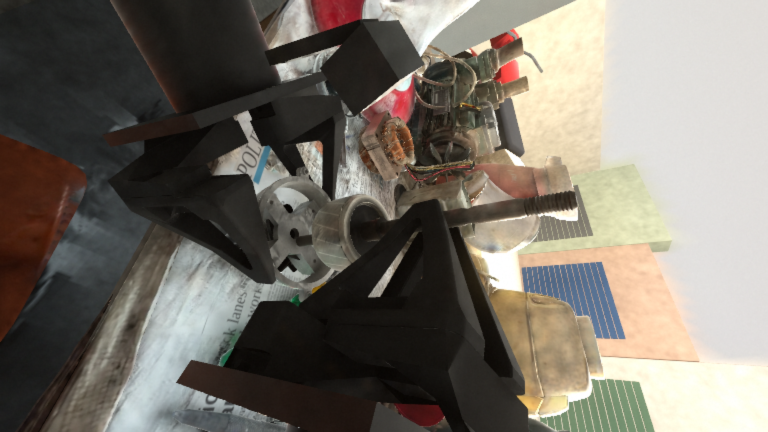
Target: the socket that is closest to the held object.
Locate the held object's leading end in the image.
(300, 241)
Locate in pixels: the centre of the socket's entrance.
(294, 233)
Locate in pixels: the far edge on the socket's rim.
(298, 232)
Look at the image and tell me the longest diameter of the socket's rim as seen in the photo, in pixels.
11 px
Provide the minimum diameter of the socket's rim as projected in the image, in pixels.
9 px
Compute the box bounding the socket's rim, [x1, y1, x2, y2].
[290, 228, 298, 239]
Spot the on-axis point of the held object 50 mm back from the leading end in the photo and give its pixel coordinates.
(348, 234)
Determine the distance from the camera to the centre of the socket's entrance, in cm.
21.6 cm
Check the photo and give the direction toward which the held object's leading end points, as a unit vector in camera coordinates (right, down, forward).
[-0.78, 0.15, 0.60]
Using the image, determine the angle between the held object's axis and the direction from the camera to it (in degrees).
36°
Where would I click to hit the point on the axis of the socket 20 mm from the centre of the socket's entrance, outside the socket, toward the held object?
(314, 229)
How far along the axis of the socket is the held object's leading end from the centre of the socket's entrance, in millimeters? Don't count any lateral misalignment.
1.9 mm
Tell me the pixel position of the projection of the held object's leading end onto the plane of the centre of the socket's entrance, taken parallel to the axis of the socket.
(298, 241)
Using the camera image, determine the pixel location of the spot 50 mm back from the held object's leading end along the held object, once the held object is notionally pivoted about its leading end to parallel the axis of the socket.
(355, 231)
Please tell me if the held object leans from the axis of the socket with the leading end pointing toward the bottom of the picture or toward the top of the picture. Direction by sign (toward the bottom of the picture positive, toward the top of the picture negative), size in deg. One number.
-1
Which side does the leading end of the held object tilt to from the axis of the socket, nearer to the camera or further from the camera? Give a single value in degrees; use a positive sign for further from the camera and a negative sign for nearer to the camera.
8
